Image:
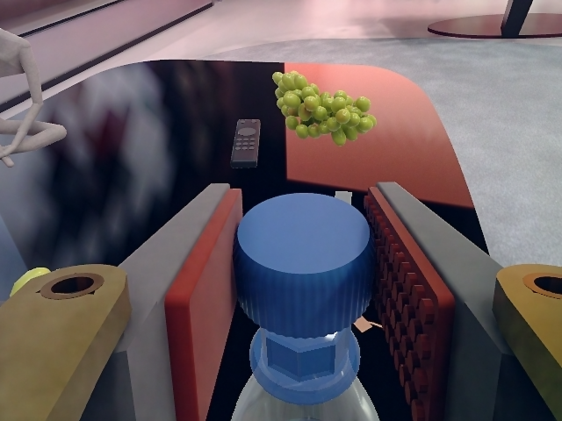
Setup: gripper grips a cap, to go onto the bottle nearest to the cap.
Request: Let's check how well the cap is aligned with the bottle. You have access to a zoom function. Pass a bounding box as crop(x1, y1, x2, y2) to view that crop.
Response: crop(140, 121, 440, 421)
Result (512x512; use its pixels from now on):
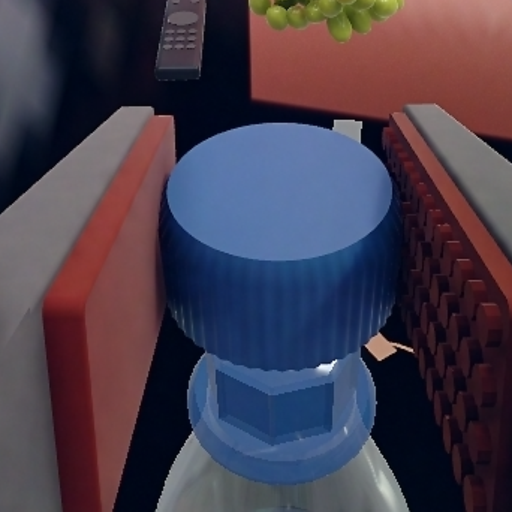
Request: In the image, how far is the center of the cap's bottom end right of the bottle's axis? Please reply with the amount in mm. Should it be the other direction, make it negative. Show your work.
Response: Lower end at [279, 279], bottle at [281, 329]
Gap along the axis ≈ 20.2 mm
Pushed straight on, it lands at [280, 376]
Its miss has a component of 1.1 px left
Scale that way ≈ 6.55 px/mm
Offset = 1.1 / 6.55 = 0.2 mm
So: -0.2
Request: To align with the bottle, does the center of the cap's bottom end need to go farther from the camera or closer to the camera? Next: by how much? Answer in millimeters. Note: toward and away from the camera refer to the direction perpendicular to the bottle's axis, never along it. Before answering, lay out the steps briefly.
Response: Lower end at [279, 279], bottle at [281, 329]
Gap along the axis ≈ 20.2 mm
Pushed straight on, it lands at [280, 376]
Its miss has a component of 47.6 px closer to the camera
Scale that way ≈ 5.22 px/mm
Offset = 47.6 / 5.22 = 9.1 mm
So: 9.1 mm farther
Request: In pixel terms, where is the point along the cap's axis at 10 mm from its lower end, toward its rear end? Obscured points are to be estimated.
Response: [279, 221]
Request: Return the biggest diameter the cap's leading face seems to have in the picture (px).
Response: 231
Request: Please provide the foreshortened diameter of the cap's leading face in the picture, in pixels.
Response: 164
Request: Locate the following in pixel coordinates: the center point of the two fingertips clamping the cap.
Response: [278, 190]
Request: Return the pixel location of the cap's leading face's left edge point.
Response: [166, 279]
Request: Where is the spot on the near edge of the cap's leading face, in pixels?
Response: [279, 372]
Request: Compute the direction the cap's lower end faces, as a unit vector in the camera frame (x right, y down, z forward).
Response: [0.04, 0.82, 0.58]
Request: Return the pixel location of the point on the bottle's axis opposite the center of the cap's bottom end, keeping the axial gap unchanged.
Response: [281, 233]
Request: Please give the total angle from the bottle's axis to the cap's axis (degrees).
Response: 1
